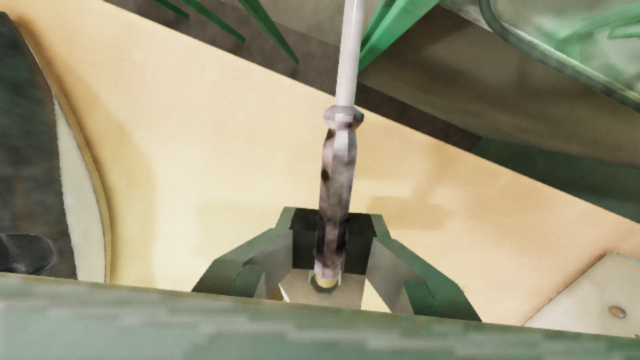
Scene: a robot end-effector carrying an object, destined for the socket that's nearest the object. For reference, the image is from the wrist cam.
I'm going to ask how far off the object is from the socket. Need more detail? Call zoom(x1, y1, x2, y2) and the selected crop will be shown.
zoom(240, 210, 370, 340)
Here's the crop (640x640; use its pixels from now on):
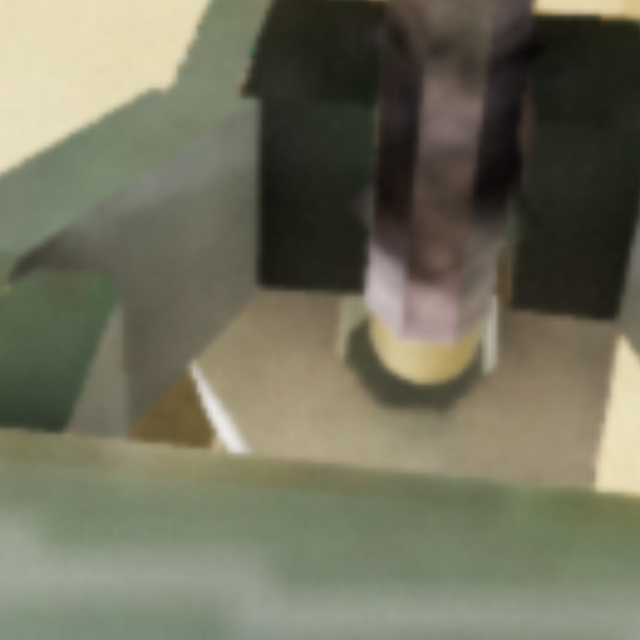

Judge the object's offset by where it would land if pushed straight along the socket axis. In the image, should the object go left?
Yes

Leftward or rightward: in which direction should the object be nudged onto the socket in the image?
Leftward

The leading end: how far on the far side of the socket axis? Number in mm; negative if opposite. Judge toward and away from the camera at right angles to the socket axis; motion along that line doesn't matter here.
-2.0

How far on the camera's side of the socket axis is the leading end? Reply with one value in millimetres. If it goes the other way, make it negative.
2.0

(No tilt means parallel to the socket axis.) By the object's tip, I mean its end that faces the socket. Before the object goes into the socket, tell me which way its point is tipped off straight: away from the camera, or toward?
Toward

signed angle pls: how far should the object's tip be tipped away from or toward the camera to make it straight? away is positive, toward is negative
+20°
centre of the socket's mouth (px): (417, 323)
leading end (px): (423, 338)
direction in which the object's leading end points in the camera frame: [-0.06, 0.91, 0.41]
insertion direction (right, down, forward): [-0.01, 0.72, 0.69]
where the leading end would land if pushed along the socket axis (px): (423, 345)
